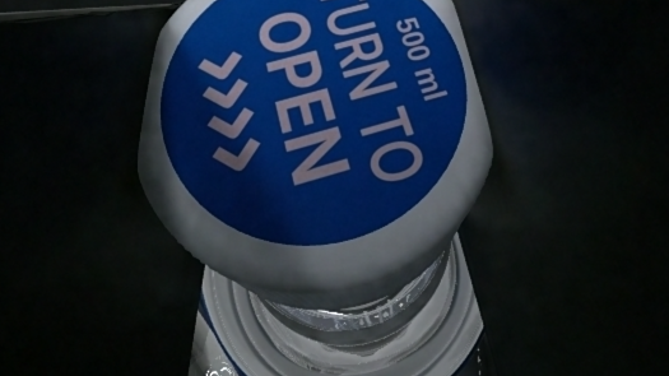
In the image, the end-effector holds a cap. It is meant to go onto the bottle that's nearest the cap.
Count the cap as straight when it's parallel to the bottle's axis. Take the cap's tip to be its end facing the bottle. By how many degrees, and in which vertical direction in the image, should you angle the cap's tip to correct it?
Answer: 3.5° up

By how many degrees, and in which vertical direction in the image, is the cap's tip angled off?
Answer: 3.5° down

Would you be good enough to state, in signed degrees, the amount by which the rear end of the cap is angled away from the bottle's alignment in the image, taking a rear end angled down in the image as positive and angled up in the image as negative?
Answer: -3.5°

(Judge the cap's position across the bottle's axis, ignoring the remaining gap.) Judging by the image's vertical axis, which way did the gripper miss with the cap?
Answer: Up

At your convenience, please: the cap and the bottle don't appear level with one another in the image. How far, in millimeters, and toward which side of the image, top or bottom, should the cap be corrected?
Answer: Toward the bottom, 4.4 mm

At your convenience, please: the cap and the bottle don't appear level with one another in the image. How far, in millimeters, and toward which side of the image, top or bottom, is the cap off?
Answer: Toward the top, 4.4 mm

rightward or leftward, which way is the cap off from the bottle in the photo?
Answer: leftward

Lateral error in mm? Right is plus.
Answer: -1.2 mm
